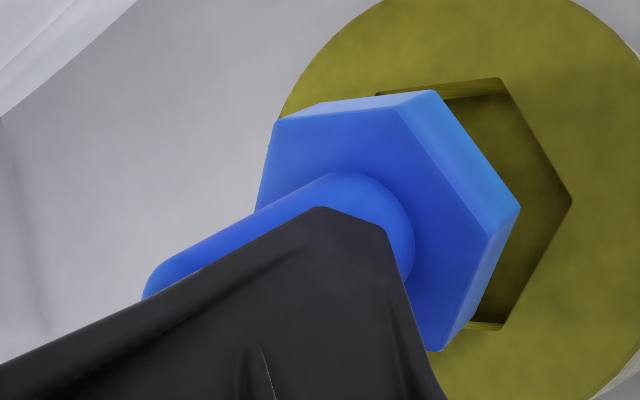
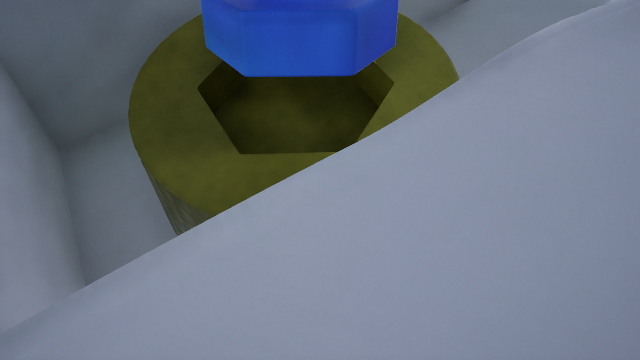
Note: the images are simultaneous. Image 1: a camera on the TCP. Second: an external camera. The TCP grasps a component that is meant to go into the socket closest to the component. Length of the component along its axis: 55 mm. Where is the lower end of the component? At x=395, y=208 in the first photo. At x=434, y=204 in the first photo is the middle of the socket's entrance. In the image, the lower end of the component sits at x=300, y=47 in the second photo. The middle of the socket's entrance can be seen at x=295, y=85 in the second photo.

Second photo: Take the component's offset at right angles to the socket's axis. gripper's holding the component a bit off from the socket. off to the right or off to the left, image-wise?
to the right
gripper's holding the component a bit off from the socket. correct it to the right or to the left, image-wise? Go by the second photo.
to the left
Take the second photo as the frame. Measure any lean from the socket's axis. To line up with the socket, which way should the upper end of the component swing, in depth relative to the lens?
Toward the lens
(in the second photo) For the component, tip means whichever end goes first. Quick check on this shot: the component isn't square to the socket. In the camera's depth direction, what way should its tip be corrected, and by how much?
Away from the camera, 22°
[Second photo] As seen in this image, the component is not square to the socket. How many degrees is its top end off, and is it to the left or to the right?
2 degrees, to the right
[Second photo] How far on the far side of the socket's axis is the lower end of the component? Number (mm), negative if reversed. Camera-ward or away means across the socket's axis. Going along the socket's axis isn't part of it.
1
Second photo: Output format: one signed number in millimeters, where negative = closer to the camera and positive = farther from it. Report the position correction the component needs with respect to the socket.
-1
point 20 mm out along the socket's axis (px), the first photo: x=382, y=197
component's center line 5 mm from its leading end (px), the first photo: x=382, y=217
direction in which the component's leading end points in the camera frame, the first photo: [0.55, -0.31, 0.77]
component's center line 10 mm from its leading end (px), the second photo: x=299, y=7
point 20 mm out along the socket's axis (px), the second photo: x=291, y=25
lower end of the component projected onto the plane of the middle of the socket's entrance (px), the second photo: x=302, y=81
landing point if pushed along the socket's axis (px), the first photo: x=424, y=211
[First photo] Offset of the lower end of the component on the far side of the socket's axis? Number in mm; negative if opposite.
2
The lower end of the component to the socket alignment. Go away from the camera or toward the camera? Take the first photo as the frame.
toward
